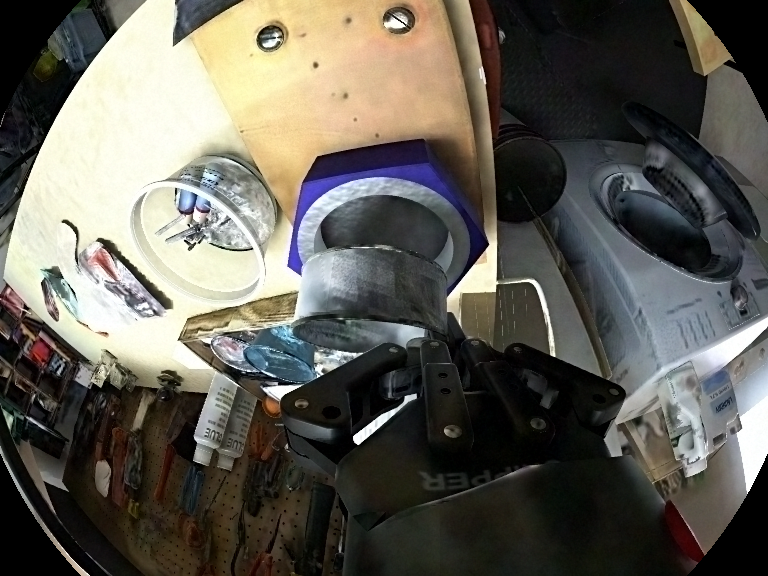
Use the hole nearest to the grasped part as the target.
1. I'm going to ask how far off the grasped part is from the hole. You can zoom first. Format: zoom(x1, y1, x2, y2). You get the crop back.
zoom(260, 120, 550, 410)
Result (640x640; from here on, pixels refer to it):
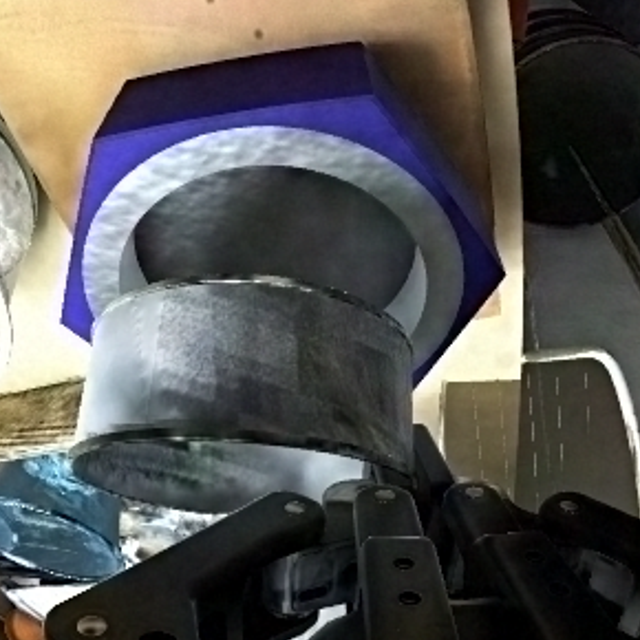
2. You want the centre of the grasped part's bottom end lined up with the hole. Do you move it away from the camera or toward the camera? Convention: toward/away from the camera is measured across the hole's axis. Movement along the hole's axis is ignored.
toward
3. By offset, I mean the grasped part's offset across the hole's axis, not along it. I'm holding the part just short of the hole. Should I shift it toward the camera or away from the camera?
I should shift it toward the camera.
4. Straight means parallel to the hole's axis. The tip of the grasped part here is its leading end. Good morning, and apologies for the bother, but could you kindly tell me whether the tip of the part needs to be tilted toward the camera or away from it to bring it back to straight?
Away
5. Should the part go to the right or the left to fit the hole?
It should go to the right.
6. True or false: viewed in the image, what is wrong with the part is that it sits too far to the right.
False
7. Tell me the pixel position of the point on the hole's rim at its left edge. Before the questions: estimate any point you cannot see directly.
(119, 290)
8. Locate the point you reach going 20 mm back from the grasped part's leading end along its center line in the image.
(246, 428)
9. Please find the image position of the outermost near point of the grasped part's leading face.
(254, 271)
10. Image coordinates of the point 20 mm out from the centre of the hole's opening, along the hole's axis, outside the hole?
(268, 351)
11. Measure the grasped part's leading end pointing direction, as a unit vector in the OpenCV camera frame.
[0.06, -0.92, 0.39]
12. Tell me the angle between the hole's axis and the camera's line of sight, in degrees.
42.4
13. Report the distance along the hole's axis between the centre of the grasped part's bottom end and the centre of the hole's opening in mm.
18 mm
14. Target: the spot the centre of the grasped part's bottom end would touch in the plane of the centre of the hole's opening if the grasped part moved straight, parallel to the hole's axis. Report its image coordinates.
(255, 308)
